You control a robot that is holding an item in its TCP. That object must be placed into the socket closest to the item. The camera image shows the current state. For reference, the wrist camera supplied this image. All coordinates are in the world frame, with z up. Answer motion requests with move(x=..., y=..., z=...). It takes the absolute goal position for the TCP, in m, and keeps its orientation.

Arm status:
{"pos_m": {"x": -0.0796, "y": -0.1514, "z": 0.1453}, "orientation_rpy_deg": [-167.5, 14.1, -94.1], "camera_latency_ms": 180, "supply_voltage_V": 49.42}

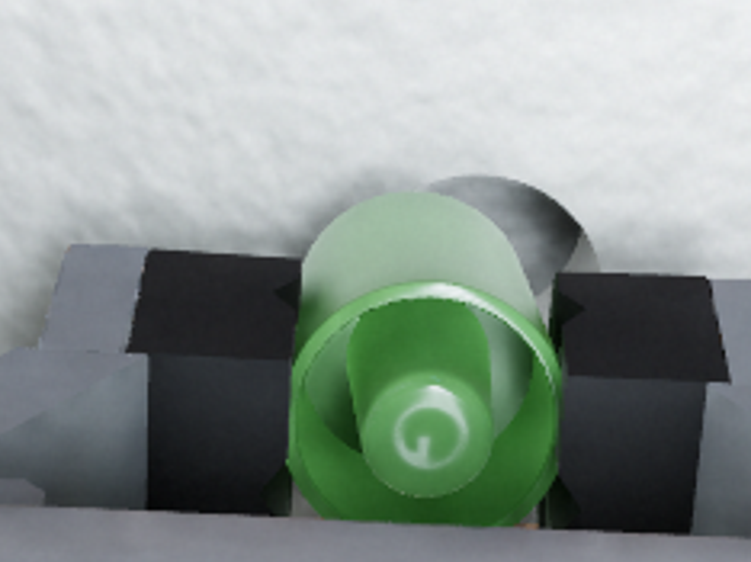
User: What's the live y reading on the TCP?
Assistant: -0.1514 m
